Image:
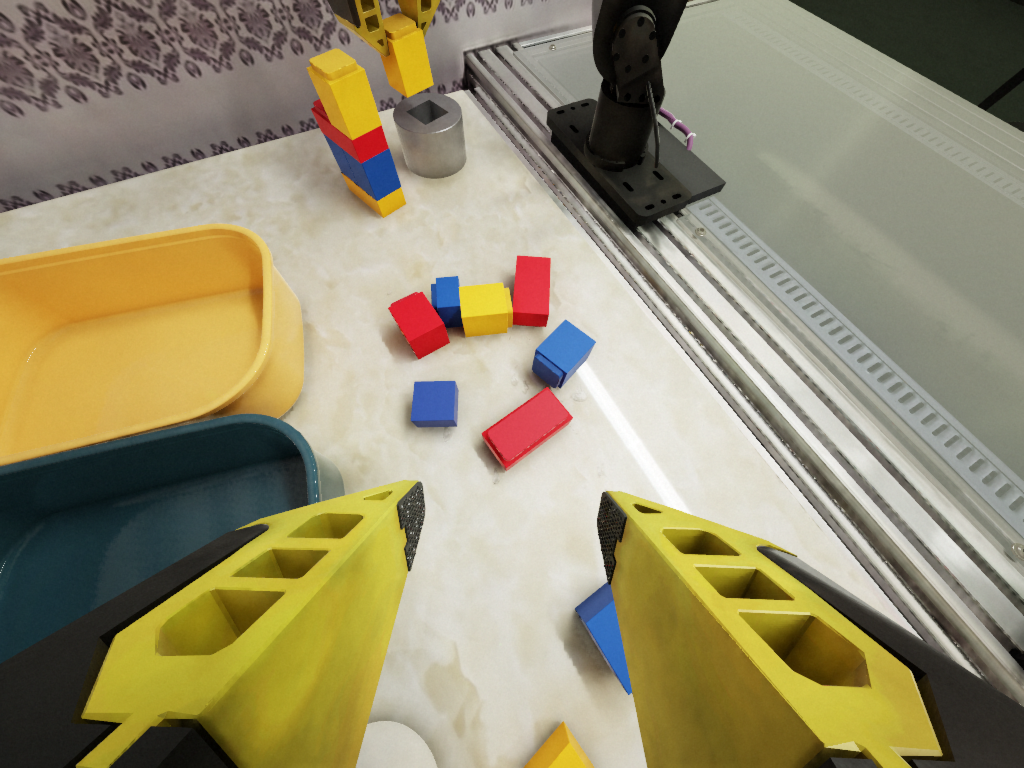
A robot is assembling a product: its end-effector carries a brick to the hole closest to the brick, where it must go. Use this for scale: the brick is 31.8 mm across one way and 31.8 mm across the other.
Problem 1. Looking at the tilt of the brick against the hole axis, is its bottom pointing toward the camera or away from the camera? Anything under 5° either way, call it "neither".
neither
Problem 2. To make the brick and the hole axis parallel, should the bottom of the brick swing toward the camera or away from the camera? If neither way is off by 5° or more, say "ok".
ok
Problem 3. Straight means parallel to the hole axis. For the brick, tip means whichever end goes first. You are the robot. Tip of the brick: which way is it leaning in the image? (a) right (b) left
a
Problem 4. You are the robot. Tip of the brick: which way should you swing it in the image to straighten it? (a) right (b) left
b
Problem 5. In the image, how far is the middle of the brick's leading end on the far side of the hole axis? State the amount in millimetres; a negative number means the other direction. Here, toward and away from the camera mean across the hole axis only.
-3.6
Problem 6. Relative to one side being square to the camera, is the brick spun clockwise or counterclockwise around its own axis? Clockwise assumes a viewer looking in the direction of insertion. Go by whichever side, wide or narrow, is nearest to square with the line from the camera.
Counterclockwise
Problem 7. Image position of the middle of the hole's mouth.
(427, 112)
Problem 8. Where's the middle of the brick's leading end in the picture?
(411, 85)
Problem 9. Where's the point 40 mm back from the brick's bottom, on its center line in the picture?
(396, 27)
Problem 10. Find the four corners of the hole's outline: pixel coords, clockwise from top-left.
(405, 111), (429, 99), (448, 112), (425, 125)
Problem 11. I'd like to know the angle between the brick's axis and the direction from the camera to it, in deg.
68°
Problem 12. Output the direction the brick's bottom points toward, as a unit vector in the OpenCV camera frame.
[0.04, 0.39, 0.92]
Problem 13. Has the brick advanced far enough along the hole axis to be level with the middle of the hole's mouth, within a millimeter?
No
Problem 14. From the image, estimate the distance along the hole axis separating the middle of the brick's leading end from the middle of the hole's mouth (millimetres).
25.4 mm
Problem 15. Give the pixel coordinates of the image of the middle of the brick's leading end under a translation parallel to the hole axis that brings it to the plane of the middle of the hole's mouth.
(418, 115)
